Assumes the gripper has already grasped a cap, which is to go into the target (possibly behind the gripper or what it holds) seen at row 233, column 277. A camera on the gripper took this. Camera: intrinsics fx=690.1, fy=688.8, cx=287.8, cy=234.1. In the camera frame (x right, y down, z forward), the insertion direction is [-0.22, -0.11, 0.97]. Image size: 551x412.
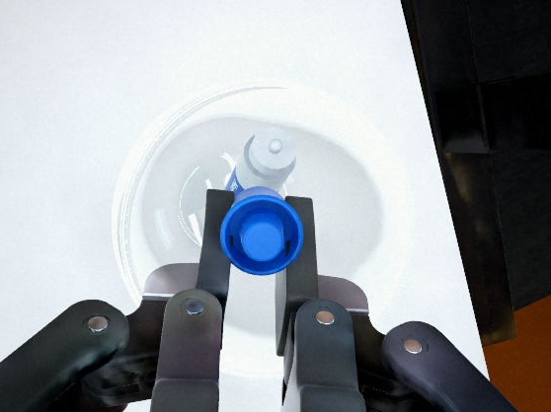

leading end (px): [258, 215]
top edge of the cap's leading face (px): [258, 186]
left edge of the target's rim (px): [129, 237]
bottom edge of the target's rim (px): [277, 373]
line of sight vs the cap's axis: 12 degrees
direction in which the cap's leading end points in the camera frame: [-0.07, -0.23, 0.97]
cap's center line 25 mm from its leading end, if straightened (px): [279, 224]
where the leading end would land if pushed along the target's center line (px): [256, 214]

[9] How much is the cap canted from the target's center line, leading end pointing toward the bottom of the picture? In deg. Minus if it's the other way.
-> -7

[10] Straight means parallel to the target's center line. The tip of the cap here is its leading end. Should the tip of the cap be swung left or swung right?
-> It should be swung left.

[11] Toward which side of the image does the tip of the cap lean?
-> Right

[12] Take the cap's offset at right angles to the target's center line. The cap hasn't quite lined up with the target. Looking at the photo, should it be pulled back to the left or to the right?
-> It should be pulled back to the right.

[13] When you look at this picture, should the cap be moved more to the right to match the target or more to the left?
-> right

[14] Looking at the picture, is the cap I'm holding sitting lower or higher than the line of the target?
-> higher

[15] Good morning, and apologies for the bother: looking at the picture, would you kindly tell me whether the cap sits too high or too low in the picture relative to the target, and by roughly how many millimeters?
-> Too high, by 5.4 mm
